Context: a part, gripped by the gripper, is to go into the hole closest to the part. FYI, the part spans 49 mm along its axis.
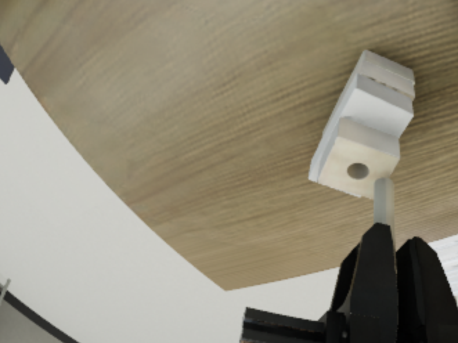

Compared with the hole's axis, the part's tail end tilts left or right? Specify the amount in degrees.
1 degree left
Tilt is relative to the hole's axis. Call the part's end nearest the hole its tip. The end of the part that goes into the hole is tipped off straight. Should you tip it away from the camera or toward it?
away
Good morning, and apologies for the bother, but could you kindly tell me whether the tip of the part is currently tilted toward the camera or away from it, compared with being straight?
Toward
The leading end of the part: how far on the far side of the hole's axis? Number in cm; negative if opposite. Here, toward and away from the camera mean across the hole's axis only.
0.37
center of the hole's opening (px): (358, 171)
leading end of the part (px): (383, 183)
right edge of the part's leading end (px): (393, 183)
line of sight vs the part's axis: 51 degrees
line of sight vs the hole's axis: 42 degrees
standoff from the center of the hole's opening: 0.39 cm
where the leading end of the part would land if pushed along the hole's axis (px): (383, 177)
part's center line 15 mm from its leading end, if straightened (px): (384, 208)
